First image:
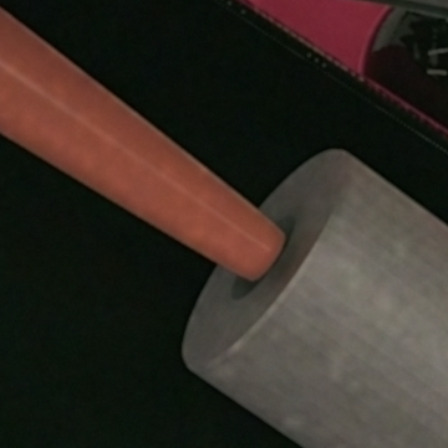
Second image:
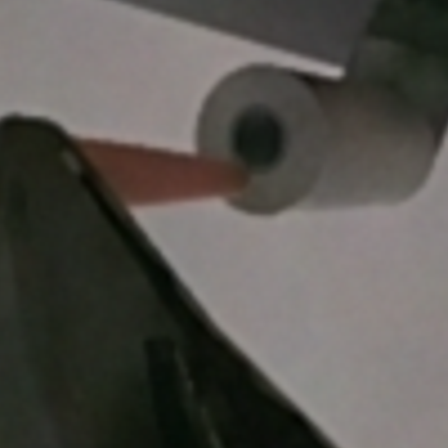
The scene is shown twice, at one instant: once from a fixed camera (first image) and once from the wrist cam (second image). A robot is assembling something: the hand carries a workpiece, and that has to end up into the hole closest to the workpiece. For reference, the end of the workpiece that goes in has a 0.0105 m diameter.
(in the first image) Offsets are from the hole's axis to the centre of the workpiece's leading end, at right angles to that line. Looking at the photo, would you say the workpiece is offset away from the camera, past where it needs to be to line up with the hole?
No
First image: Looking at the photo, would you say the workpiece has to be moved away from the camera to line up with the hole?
Yes
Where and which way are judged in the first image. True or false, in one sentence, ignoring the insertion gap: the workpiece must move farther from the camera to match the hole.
True, it must move farther from the camera.
